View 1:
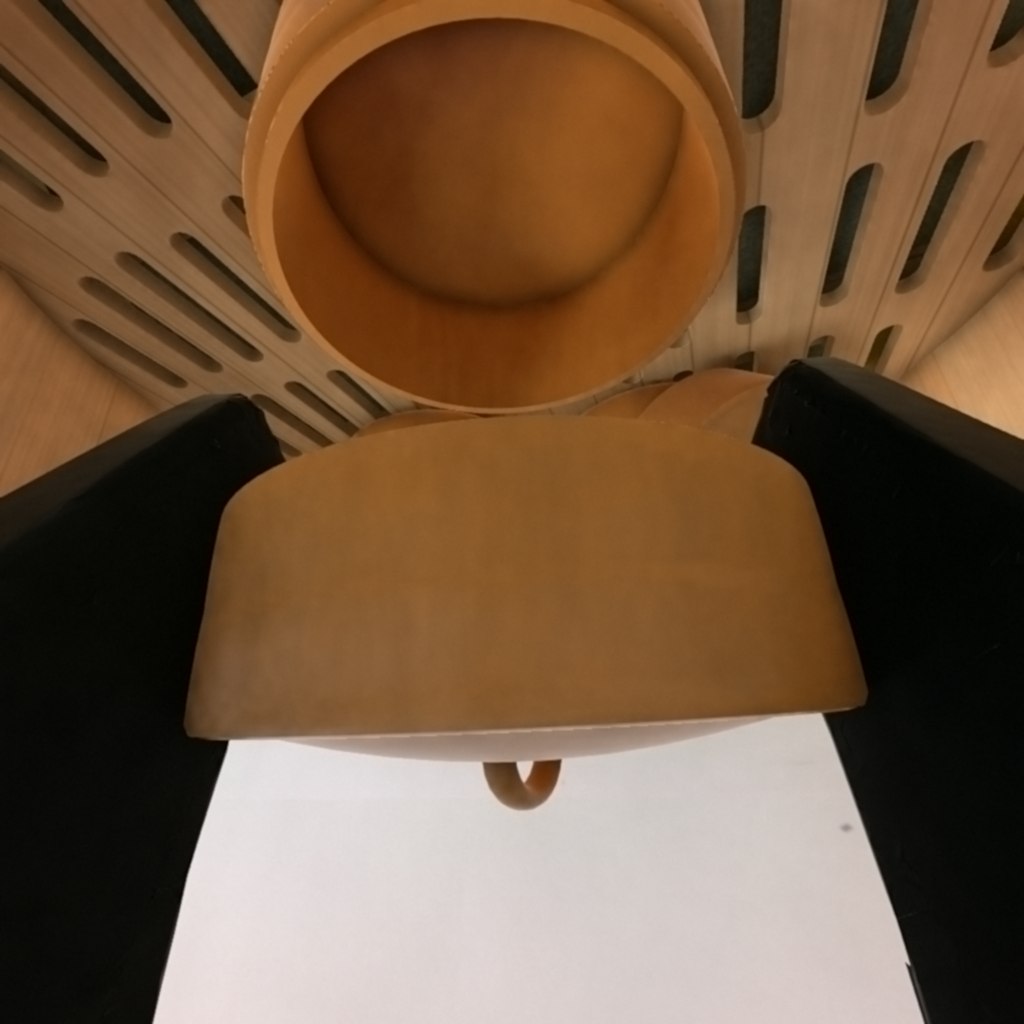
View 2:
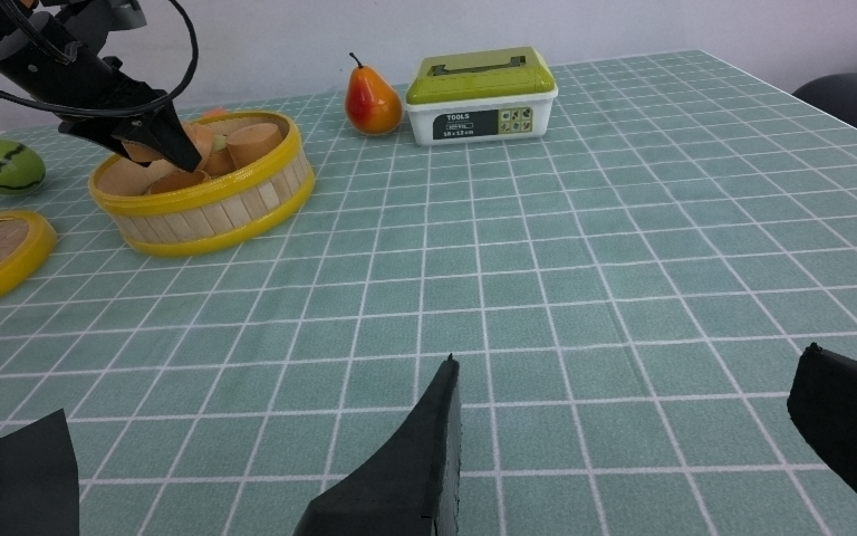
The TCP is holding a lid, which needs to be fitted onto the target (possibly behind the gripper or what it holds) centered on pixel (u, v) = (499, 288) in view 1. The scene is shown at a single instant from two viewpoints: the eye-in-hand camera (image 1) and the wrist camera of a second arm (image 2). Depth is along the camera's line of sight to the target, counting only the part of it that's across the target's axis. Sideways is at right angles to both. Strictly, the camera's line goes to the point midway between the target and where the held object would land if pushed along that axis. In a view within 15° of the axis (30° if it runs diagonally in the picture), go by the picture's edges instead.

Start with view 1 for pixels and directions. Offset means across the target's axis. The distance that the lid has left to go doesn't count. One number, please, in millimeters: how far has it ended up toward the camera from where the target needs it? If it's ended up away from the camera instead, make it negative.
-7.4 mm
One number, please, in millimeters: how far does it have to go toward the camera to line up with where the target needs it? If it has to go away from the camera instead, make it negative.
+7.4 mm
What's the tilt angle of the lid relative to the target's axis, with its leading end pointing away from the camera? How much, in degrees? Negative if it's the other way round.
-2
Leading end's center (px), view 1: (517, 555)
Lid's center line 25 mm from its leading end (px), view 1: (528, 794)
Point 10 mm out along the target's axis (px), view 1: (501, 347)
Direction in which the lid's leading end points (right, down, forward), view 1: [-0.04, -0.93, 0.36]
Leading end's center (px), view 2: (165, 148)
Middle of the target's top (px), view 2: (178, 183)
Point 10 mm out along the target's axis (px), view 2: (172, 174)
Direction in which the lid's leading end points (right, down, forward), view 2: [0.11, 0.77, 0.63]
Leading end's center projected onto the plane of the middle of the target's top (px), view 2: (183, 179)
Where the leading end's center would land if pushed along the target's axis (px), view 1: (507, 328)
